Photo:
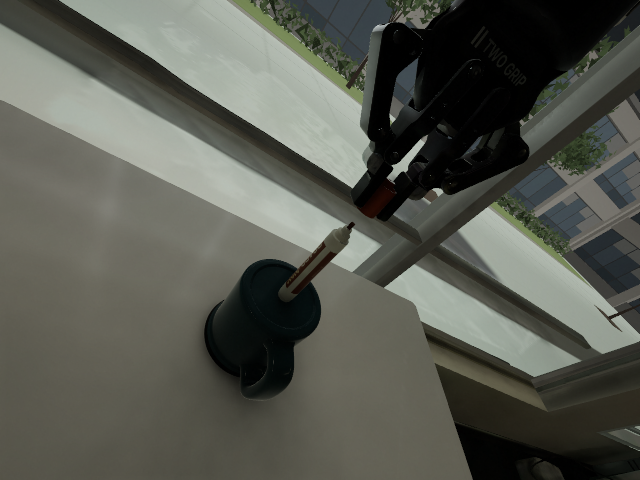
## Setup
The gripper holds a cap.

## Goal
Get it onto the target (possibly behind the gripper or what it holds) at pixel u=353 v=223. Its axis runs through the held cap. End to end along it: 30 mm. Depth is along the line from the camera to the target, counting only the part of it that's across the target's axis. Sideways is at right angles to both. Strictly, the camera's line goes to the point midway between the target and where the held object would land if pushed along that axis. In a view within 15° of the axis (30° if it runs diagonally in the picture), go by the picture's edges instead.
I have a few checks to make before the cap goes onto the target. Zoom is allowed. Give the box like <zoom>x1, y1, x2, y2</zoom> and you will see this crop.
<zoom>310, 170, 410, 270</zoom>
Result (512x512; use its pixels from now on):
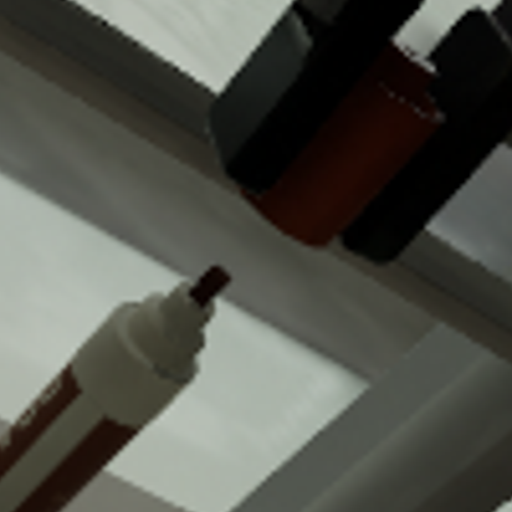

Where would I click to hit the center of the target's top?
(221, 273)

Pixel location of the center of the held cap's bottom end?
(280, 209)

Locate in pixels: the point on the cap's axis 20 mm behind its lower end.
(366, 108)

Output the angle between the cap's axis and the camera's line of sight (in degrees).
73

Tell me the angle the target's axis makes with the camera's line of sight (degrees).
65

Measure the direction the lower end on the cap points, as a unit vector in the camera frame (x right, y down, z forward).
[-0.56, 0.69, 0.46]

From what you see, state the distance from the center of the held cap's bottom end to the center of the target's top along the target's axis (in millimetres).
15

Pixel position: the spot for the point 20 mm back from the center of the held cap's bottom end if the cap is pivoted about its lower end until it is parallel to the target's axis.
(369, 115)

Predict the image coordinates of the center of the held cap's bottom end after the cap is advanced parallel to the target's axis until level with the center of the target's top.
(220, 272)

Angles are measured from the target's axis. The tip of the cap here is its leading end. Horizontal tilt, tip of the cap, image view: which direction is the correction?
Left

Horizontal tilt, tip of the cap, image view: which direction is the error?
Right

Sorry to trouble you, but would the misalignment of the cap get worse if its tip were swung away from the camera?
No

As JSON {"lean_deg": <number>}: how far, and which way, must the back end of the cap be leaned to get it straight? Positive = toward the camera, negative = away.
{"lean_deg": 5}

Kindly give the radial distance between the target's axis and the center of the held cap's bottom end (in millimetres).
0
